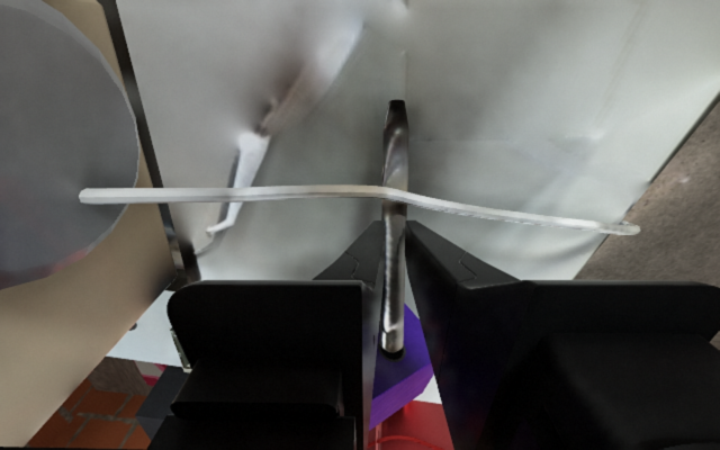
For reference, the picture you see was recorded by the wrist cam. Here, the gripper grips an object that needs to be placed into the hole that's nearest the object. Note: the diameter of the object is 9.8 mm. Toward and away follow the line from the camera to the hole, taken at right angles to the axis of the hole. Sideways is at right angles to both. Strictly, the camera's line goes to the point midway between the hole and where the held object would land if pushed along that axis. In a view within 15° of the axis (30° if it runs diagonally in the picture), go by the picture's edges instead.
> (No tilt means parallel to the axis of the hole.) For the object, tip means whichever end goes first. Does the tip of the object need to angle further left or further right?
Further left

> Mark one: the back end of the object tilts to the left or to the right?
left

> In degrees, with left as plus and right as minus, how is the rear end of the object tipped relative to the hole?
+19°

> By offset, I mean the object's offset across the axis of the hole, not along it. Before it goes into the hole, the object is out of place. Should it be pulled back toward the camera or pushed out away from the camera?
Pushed out

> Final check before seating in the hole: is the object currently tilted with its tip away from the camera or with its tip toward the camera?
It is tilted with its tip 19° toward the camera.

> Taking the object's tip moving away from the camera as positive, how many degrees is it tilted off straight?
-19°

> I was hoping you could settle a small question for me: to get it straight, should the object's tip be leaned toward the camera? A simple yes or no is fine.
No
